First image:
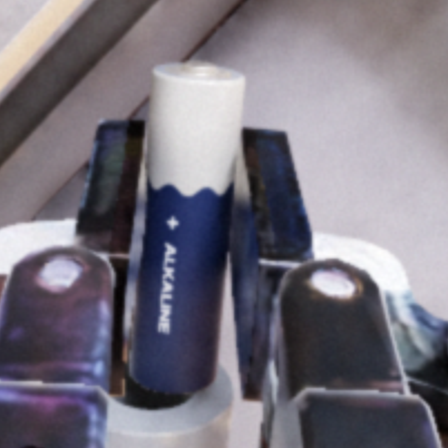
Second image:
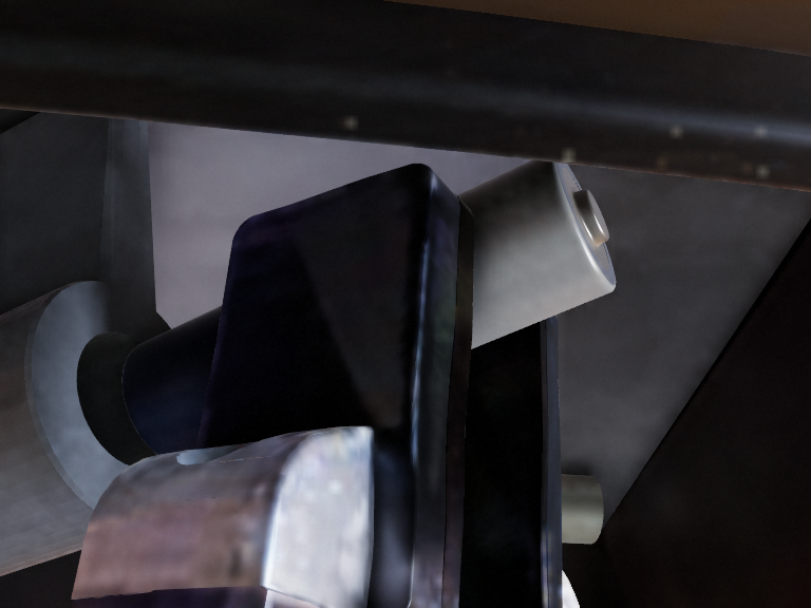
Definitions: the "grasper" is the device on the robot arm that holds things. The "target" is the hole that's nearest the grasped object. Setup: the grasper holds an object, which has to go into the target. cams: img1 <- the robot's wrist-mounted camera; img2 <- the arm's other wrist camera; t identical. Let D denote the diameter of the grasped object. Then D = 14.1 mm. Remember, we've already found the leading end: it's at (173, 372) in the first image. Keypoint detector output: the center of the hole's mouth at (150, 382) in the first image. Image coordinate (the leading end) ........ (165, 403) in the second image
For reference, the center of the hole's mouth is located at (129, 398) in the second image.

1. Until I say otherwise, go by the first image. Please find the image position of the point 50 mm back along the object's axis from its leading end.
(199, 66)

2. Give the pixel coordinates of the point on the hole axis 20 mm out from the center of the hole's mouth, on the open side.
(160, 266)

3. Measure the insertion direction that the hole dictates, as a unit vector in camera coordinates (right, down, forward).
[-0.10, 0.97, 0.21]

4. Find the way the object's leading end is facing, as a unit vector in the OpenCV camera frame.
[-0.09, 0.98, 0.16]

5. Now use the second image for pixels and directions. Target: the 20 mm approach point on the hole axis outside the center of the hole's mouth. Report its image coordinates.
(285, 337)

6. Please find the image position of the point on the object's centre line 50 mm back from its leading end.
(594, 215)

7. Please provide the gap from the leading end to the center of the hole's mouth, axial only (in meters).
0.002 m

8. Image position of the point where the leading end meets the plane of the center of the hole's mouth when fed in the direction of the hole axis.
(152, 408)

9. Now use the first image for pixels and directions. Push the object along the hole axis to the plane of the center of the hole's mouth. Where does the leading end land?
(172, 383)

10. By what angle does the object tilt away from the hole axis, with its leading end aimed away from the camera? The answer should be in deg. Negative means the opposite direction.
-3

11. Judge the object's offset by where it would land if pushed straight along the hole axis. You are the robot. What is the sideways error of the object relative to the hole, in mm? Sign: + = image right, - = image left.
+4 mm

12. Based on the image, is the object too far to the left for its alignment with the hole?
No

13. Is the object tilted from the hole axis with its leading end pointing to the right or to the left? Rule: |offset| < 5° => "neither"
neither

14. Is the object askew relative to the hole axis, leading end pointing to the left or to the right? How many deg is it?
0°

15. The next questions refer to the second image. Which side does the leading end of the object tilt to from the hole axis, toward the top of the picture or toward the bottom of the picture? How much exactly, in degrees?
Down, 2°

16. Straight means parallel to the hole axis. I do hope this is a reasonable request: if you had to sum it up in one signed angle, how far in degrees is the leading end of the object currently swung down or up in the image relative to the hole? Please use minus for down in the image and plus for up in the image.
-2°
